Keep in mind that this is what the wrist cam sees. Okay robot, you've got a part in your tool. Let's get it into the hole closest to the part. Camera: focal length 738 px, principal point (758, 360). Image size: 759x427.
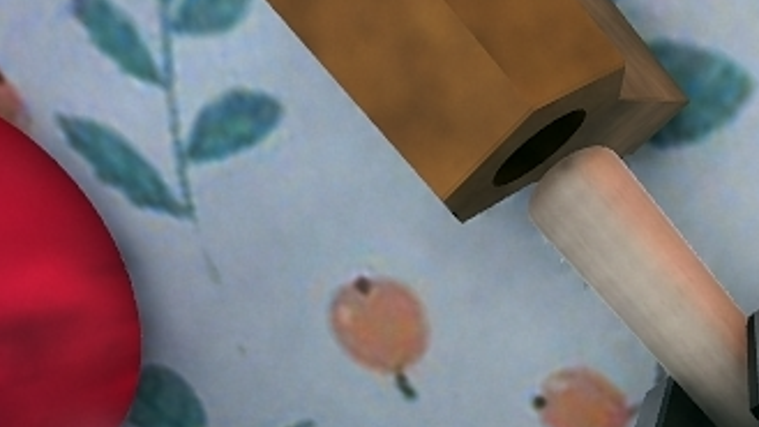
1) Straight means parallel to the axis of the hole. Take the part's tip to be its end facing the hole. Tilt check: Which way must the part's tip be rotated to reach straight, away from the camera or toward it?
The tip must be rotated 7° away from the camera.
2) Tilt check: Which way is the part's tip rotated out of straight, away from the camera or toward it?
The tip is rotated 7° toward the camera.
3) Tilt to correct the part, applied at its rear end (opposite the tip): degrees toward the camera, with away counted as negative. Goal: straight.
7°
